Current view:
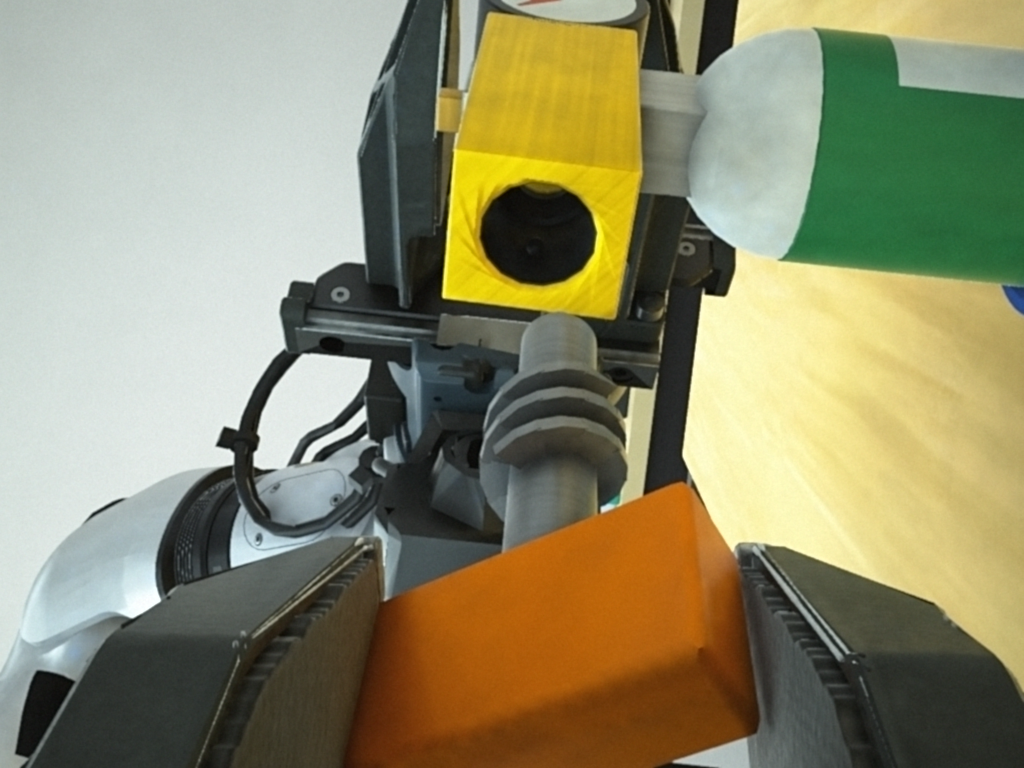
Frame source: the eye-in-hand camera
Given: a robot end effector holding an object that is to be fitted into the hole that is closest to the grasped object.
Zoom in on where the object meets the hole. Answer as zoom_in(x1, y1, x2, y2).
zoom_in(360, 100, 850, 590)
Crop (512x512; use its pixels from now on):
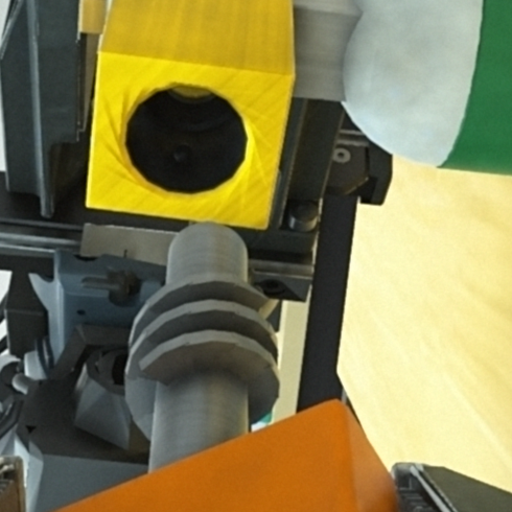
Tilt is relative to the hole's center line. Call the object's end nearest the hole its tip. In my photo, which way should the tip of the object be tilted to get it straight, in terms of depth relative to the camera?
Toward the camera
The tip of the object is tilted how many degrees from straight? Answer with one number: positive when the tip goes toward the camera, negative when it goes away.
-3°
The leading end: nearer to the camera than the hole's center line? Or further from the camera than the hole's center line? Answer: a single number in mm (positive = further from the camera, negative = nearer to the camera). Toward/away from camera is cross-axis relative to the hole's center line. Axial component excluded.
-1.8
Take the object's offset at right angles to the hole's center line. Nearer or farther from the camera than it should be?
nearer
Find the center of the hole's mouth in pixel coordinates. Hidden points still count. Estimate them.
[185, 143]
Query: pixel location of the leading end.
[208, 231]
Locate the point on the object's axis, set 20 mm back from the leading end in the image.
[203, 361]
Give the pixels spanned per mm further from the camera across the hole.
8.3
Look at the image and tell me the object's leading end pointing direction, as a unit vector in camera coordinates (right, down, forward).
[0.06, -0.56, 0.83]
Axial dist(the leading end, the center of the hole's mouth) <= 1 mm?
no
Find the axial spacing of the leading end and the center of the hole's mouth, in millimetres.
18.9
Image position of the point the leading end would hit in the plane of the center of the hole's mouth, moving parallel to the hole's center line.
[213, 130]
